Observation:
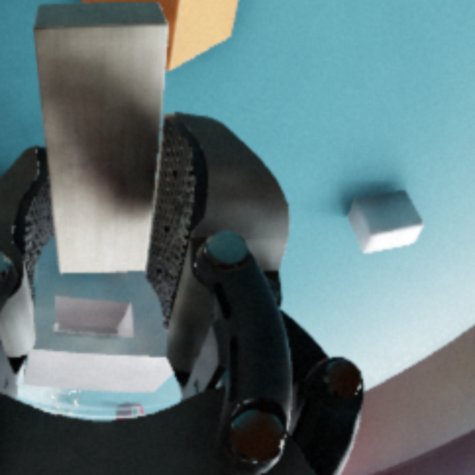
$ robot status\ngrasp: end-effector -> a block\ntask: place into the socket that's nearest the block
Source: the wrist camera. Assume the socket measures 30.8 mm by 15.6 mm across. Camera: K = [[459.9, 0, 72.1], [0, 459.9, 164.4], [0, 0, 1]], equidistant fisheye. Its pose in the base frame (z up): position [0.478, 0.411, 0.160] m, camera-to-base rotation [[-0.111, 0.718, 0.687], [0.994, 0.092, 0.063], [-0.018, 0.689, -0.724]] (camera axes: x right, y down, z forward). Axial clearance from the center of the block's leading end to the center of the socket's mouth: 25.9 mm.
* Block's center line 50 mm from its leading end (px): (101, 147)
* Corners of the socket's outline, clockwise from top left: (55, 296), (131, 302), (133, 337), (53, 331)
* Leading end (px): (101, 256)

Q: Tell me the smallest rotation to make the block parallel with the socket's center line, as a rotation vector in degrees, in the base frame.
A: [0, 2, -12]

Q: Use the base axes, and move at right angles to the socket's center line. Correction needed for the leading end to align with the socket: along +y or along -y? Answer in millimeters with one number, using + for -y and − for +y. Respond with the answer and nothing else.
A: -2.2
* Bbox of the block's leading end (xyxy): [59, 238, 145, 273]

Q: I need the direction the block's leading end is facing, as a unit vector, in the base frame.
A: [0.99, 0.16, 0.04]
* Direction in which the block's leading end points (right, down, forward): [0.05, 0.75, 0.66]

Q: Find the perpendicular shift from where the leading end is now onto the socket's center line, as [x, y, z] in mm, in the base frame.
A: [0.1, 2.2, 11.1]
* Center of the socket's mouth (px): (94, 316)

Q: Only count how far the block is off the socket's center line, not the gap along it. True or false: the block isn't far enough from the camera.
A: False

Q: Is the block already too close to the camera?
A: No
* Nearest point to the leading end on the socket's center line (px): (108, 282)
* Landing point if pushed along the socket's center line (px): (88, 292)

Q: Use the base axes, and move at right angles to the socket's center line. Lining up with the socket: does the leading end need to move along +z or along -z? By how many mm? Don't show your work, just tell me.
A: +z, 11.1 mm
